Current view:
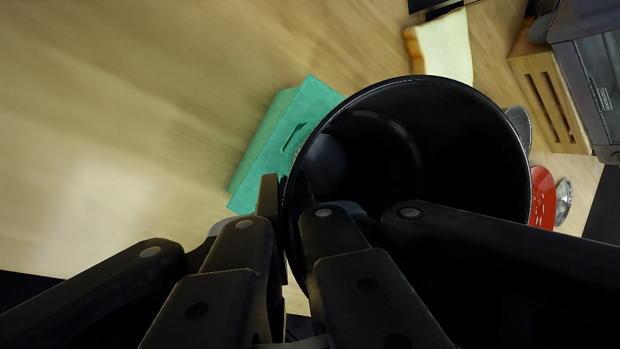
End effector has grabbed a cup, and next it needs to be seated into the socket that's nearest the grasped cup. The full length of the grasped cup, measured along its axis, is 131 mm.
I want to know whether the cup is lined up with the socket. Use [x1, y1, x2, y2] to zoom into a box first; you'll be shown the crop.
[230, 70, 430, 270]
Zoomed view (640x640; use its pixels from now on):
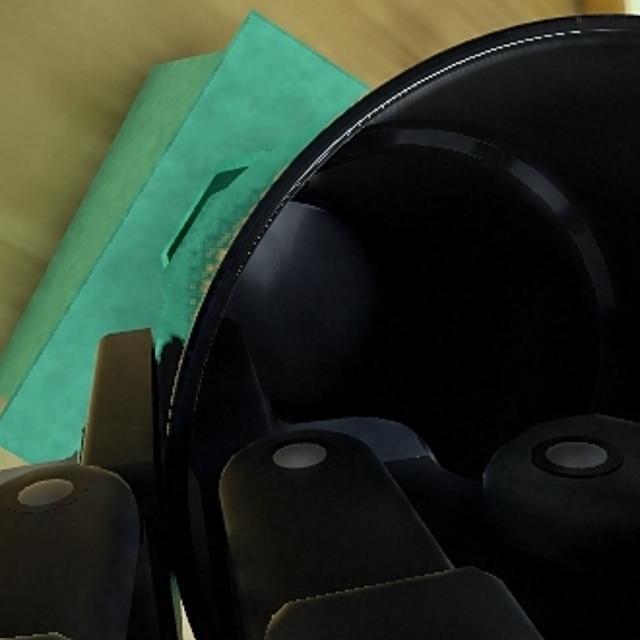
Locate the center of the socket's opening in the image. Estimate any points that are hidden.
x=301, y=278
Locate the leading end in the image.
x=281, y=297
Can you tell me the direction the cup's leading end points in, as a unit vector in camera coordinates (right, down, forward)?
[-0.19, -0.15, 0.97]
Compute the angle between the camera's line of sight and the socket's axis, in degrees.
6
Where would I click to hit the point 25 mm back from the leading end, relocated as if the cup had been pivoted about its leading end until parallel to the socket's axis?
x=291, y=304
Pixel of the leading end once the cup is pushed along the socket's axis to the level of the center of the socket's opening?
x=279, y=296
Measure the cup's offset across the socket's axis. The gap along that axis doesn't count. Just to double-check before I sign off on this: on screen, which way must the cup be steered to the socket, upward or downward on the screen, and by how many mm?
Upward, 3.9 mm
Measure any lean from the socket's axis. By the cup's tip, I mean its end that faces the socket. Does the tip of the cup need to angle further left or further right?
Further right
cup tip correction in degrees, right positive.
8
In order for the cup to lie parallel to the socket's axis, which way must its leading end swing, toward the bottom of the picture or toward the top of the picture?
down
